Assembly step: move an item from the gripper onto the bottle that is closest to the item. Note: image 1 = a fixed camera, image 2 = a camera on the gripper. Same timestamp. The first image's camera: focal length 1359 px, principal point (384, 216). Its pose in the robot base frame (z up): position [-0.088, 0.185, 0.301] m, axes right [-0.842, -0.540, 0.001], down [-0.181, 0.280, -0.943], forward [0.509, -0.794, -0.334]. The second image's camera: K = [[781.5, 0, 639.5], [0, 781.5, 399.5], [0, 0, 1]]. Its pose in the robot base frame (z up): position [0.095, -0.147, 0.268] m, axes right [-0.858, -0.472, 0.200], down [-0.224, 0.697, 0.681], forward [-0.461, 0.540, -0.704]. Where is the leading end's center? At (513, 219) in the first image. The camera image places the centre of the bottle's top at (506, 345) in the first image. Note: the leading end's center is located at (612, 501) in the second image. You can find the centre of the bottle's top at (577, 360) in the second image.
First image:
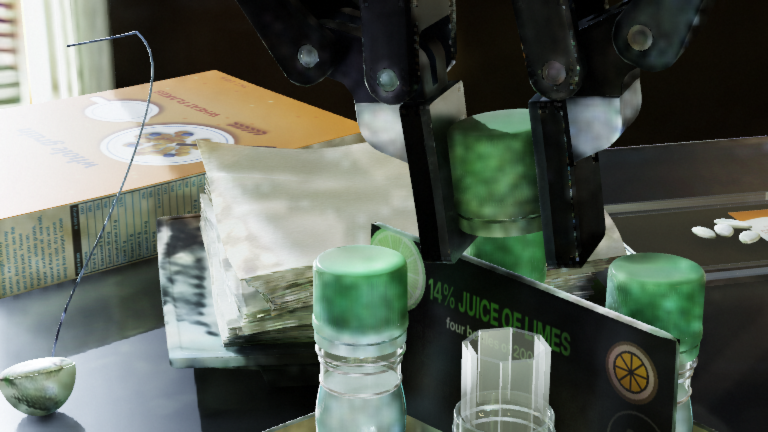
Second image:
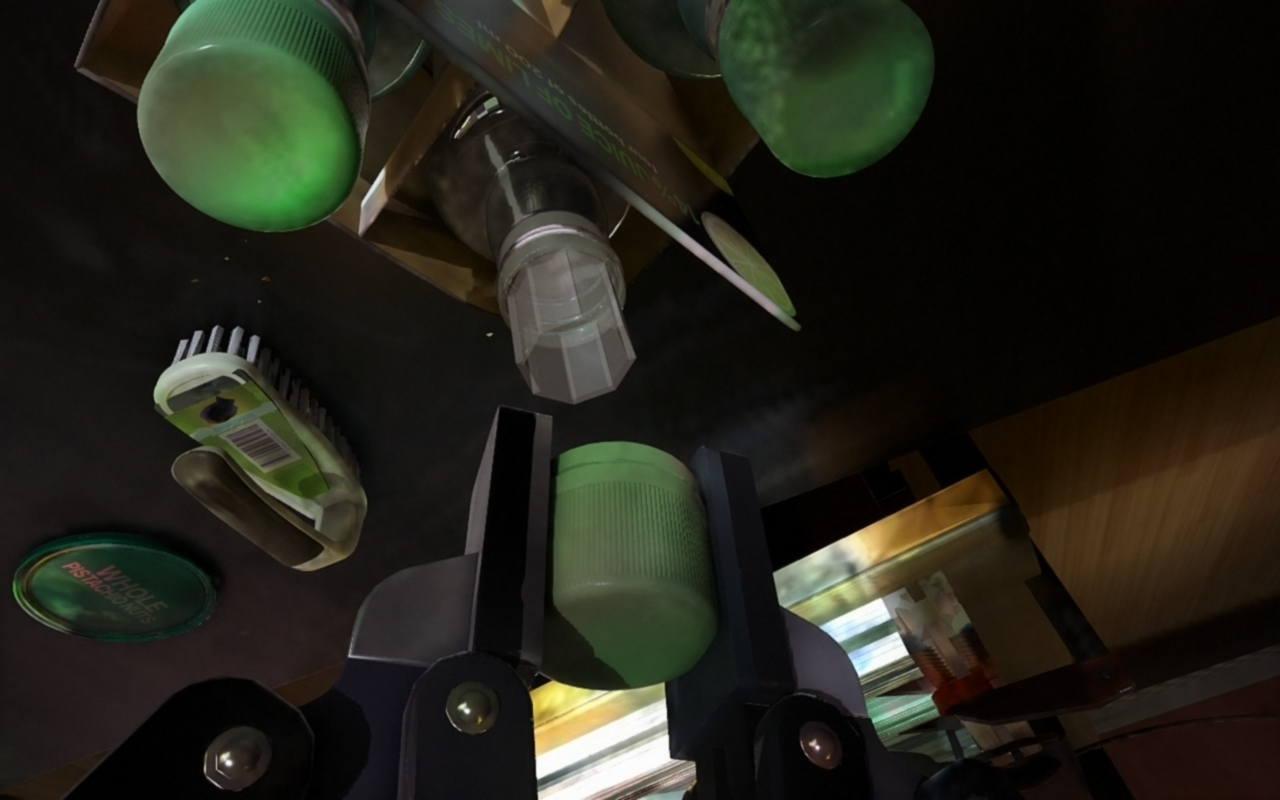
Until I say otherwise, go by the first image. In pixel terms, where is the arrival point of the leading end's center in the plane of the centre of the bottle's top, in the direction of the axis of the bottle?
(508, 345)
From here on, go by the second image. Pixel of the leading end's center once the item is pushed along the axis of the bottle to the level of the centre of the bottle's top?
(580, 360)
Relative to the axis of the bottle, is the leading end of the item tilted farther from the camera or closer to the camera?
Farther
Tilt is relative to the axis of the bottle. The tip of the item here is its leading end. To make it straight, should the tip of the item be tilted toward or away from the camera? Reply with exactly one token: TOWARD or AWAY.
TOWARD
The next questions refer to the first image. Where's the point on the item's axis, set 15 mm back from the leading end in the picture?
(506, 155)
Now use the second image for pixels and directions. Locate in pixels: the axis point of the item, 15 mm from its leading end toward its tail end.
(616, 590)
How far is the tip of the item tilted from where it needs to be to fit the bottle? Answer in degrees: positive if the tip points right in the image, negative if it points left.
+7.8°
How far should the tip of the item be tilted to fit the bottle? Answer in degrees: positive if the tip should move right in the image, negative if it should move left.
-7.8°
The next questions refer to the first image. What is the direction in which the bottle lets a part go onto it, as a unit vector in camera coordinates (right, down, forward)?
[0.00, 0.94, 0.33]
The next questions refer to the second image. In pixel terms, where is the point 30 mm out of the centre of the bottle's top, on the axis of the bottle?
(606, 494)
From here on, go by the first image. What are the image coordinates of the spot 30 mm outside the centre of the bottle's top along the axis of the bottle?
(510, 224)
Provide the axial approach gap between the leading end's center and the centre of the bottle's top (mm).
31
